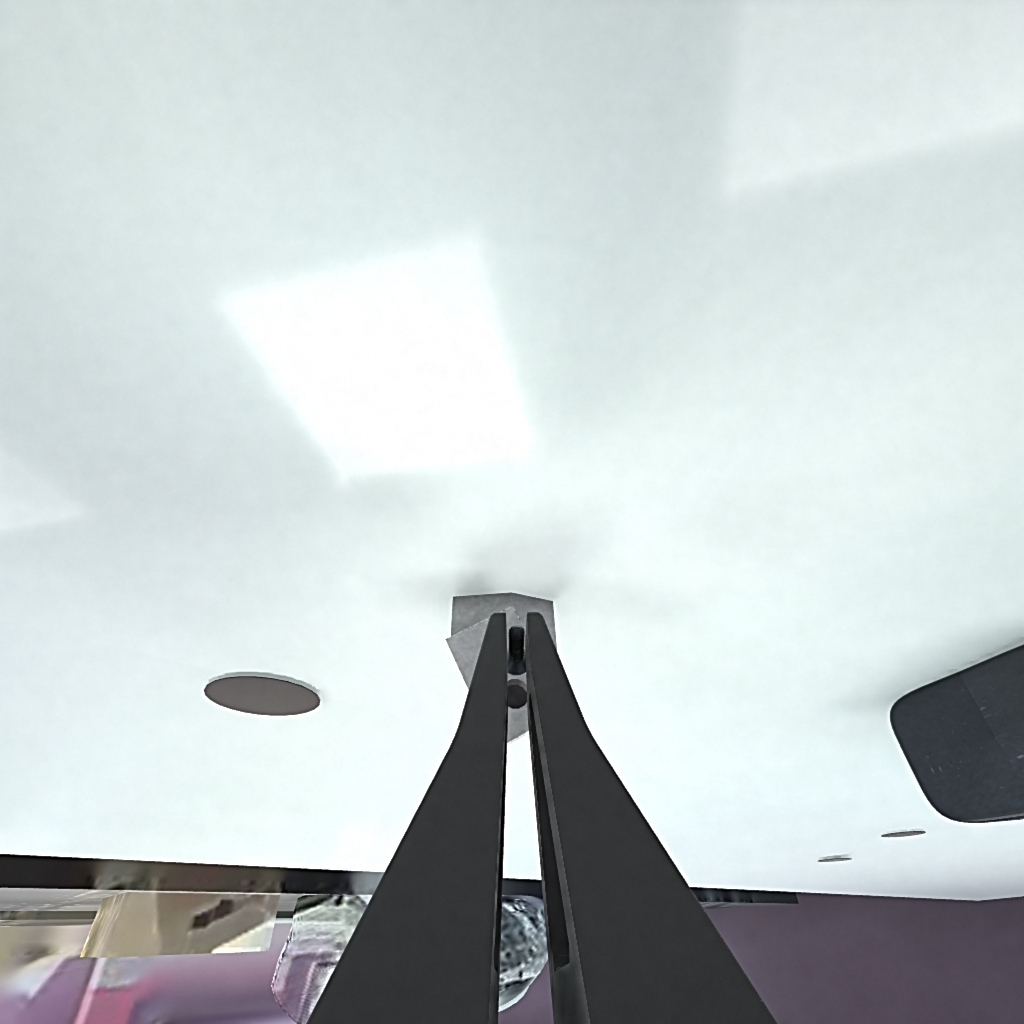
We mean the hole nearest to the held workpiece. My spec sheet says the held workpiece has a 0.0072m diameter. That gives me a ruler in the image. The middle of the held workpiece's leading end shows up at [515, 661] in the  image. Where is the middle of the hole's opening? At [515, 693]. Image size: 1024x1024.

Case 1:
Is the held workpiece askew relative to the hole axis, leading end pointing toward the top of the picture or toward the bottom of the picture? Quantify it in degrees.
Down, 11.0°
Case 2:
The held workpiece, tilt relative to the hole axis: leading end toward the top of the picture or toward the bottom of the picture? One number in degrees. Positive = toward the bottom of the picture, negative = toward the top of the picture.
+11.0
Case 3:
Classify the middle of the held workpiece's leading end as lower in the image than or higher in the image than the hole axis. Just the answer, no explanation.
Higher
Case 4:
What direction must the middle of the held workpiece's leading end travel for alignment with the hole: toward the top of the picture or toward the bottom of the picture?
Down
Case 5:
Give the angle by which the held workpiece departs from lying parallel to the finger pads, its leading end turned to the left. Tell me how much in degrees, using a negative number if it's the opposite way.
-0.1
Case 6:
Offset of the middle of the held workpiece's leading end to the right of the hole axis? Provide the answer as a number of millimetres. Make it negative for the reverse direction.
-0.4
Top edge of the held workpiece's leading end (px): [515, 647]
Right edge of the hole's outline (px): [529, 693]
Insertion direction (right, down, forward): [-0.01, 0.45, 0.89]
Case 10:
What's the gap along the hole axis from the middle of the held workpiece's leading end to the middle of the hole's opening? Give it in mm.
Unclear from nearly end-on: about 25 to 43 mm. A look from the side would settle it.
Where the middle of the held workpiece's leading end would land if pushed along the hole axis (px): [513, 683]
